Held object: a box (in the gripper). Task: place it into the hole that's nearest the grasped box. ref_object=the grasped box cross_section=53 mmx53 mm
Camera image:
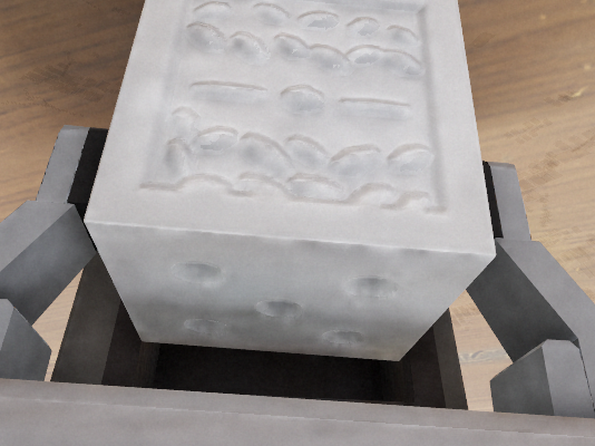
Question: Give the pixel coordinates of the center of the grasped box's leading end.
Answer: [279, 234]
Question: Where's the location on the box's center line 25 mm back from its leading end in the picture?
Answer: [287, 177]
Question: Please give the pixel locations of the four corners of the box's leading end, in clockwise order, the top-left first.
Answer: [181, 131], [389, 149], [399, 361], [140, 342]
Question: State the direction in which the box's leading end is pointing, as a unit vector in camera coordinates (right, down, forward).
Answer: [-0.08, 0.54, 0.84]
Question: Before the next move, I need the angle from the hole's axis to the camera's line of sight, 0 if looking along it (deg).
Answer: 32
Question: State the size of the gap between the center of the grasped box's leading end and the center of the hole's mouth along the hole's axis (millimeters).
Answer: 11.8
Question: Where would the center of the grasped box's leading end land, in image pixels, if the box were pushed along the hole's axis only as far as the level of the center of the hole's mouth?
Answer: [275, 262]
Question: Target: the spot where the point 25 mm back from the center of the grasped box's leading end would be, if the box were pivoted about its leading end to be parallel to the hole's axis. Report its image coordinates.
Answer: [289, 160]
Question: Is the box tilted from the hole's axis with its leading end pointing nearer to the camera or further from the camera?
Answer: further
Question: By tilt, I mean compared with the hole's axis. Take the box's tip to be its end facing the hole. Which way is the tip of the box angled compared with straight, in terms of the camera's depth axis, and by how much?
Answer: Away from the camera, 9°
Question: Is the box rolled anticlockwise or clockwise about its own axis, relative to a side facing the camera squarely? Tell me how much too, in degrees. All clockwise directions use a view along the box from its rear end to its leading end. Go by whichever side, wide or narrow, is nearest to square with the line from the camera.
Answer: 4 degrees anticlockwise
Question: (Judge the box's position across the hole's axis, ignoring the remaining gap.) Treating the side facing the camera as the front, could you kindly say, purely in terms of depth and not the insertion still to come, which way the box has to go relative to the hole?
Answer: Toward the front
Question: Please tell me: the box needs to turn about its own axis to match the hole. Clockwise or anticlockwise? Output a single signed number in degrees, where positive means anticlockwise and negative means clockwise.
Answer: 2
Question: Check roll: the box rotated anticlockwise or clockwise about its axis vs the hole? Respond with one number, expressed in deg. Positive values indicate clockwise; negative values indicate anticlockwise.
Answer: 2
